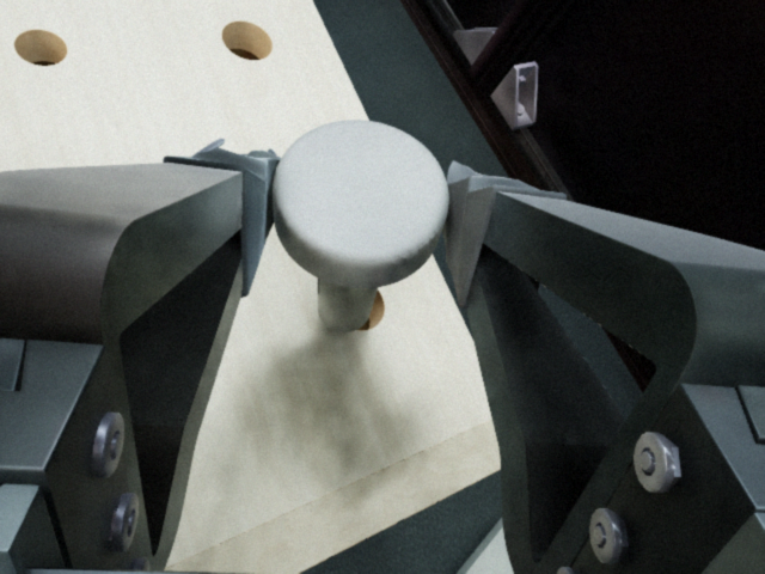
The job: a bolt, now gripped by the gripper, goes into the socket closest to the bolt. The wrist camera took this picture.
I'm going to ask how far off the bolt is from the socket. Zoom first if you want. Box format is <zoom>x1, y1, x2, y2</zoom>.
<zoom>220, 120, 490, 390</zoom>
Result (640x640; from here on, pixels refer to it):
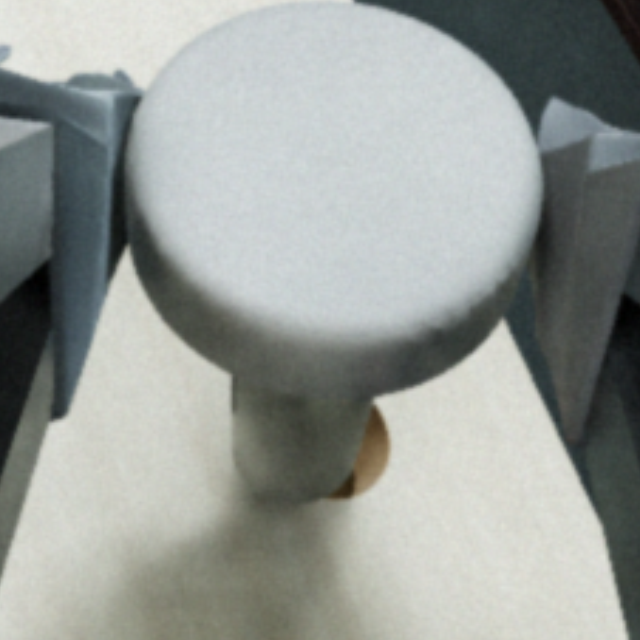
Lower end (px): [294, 447]
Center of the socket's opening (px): [328, 436]
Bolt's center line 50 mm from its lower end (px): [334, 190]
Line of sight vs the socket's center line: 29.9°
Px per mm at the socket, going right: 8.1
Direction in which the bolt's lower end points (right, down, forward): [-0.12, 0.46, 0.88]
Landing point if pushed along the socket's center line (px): [288, 454]
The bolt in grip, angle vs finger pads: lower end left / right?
Right
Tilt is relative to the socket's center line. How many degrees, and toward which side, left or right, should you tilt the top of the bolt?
14.3 degrees, right
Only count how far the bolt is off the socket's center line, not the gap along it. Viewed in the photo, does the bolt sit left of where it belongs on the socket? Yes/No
Yes
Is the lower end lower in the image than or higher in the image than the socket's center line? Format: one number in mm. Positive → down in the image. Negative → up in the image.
3
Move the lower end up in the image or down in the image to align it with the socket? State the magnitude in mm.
Up, 3 mm
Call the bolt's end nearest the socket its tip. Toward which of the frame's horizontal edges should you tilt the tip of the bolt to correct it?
Toward the top edge
